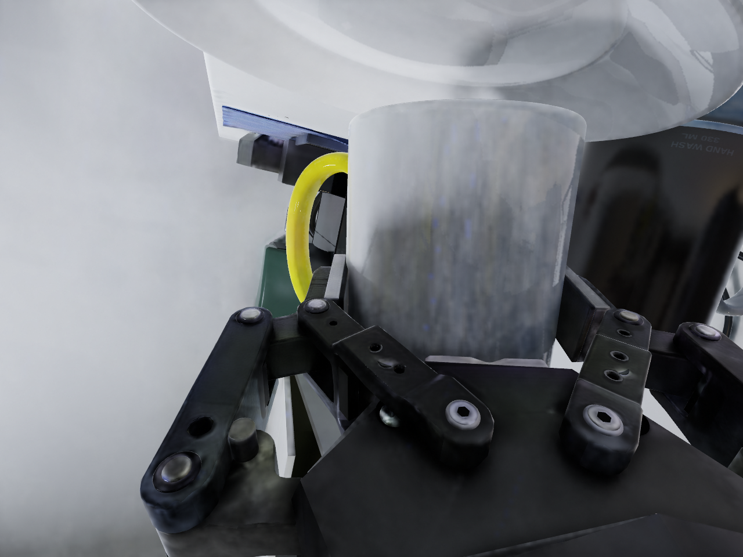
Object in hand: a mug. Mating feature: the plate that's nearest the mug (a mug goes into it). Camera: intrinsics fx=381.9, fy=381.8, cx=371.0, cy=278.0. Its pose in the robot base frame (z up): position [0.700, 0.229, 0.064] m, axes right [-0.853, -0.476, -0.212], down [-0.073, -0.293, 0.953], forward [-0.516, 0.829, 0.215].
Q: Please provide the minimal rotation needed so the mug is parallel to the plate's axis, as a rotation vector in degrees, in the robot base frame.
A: [-5, 9, 0]
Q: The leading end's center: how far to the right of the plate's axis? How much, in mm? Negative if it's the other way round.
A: 23.2
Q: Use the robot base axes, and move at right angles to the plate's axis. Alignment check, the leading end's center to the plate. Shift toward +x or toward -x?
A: +x
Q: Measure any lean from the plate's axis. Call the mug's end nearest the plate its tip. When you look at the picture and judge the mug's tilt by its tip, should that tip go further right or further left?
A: The tip should go further right.
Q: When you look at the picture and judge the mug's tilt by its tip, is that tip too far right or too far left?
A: The tip is too far left.
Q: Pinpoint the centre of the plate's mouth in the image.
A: [406, 76]
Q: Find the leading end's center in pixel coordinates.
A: [460, 124]
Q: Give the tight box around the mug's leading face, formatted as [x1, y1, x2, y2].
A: [350, 97, 586, 139]
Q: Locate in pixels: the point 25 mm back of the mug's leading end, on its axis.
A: [455, 194]
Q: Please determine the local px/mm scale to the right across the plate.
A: 2.7
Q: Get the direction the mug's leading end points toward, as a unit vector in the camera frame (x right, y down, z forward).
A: [0.03, -0.98, -0.22]
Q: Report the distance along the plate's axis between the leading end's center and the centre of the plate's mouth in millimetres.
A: 12.9 mm
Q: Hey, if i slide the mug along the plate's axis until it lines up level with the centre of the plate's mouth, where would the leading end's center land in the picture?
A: [470, 86]
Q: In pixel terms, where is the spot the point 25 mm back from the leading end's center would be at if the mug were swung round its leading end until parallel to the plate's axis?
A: [443, 193]
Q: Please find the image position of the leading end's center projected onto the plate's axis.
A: [398, 113]
